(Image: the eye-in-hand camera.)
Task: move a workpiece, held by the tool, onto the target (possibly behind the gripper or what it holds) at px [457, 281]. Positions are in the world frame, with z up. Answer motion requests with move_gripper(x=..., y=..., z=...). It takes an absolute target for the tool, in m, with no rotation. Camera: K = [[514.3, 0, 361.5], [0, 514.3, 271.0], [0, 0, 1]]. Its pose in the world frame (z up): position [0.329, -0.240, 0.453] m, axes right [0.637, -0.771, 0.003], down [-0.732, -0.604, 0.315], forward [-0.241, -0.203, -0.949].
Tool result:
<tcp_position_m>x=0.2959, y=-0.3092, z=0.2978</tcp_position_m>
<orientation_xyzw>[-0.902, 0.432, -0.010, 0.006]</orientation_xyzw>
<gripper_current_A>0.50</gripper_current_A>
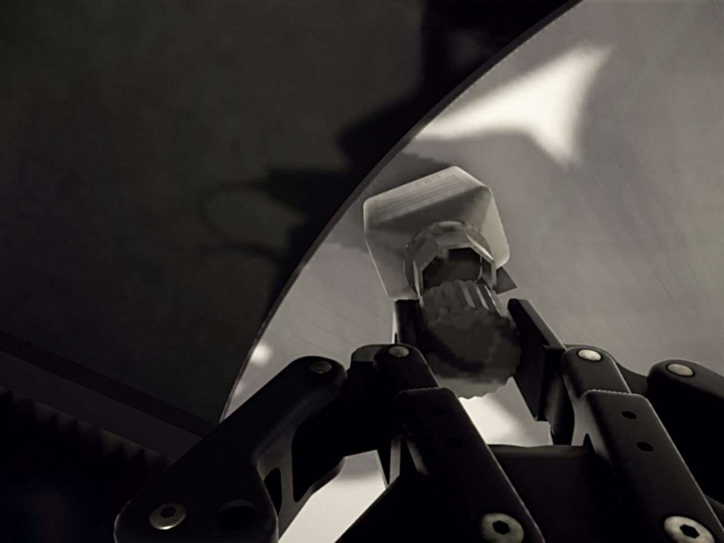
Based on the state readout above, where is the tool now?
x=0.2959, y=-0.3092, z=0.2978
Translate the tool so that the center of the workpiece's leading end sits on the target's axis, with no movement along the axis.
move_gripper(x=0.3061, y=-0.3007, z=0.2978)
